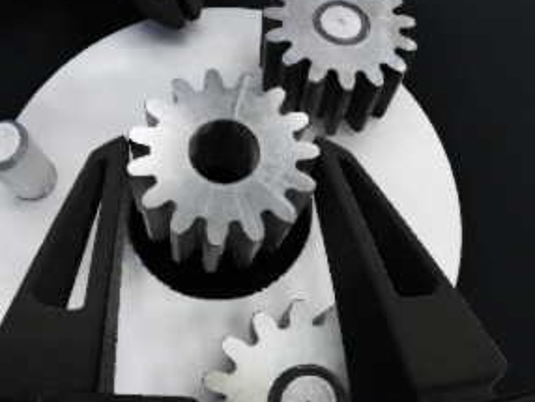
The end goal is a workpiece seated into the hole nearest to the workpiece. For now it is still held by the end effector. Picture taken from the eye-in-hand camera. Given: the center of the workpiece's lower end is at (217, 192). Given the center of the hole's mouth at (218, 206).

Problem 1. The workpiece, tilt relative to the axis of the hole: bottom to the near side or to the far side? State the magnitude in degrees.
0 degrees
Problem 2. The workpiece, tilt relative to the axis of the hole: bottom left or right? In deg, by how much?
5 degrees left
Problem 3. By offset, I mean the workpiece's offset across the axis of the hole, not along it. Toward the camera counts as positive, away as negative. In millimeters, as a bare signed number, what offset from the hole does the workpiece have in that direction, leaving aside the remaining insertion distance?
-2.5
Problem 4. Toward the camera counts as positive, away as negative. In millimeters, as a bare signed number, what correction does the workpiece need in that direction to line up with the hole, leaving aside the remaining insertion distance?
2.5
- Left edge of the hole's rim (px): (124, 214)
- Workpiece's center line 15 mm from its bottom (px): (221, 170)
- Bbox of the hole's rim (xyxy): [126, 123, 311, 298]
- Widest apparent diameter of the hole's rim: 186 px
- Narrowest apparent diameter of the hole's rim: 175 px
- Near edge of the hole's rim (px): (226, 300)
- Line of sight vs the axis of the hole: 19 degrees
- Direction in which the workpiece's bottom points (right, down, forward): [0.02, 0.42, 0.91]
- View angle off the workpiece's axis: 20 degrees
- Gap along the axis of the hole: 3.7 mm
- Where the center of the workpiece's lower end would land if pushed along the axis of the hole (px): (217, 197)
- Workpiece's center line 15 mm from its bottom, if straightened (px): (215, 170)
